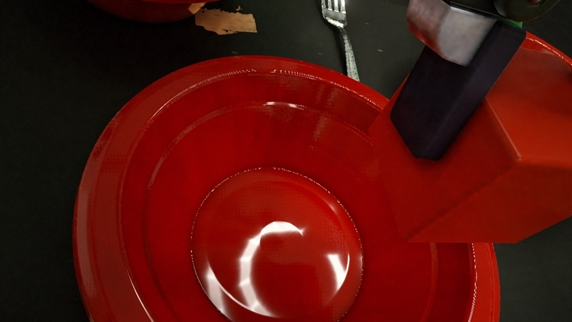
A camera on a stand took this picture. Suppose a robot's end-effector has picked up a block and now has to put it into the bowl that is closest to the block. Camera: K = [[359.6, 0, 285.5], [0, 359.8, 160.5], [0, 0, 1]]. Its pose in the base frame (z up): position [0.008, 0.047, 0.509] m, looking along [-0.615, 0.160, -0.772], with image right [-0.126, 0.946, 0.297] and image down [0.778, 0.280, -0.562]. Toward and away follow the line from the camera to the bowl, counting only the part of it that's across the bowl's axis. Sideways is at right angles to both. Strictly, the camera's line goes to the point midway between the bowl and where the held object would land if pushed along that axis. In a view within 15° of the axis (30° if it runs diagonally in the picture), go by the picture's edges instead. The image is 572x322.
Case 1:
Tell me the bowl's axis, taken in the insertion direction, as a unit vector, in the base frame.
[0.00, 0.00, -1.00]
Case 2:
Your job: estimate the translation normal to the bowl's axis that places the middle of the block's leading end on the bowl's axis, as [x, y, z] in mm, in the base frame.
[-2.0, -35.3, 0.0]
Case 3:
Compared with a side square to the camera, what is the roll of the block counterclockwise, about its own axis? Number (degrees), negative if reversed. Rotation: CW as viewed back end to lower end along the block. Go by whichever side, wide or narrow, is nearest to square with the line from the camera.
-32
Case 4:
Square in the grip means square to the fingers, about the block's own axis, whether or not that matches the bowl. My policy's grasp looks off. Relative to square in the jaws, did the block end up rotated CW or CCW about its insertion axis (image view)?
CCW
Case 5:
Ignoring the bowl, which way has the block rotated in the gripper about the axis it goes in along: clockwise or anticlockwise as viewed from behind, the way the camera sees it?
anticlockwise
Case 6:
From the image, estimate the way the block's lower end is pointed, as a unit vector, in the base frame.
[0.00, 0.00, -1.00]
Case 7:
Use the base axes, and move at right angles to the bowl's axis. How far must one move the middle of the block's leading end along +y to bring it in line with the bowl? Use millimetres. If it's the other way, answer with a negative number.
-35.3
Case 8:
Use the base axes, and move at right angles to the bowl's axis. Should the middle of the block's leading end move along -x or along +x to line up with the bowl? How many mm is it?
2.0 mm -x
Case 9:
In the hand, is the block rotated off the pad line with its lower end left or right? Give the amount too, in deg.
0 degrees
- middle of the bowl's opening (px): [315, 195]
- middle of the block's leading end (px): [437, 184]
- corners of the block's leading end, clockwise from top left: [365, 129], [464, 140], [515, 244], [400, 243]
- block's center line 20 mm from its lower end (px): [476, 152]
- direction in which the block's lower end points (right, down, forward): [-0.30, 0.56, 0.77]
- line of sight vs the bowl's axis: 37 degrees
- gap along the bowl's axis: 31.0 mm
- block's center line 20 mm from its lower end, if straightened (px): [476, 152]
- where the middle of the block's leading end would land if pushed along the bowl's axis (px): [392, 221]
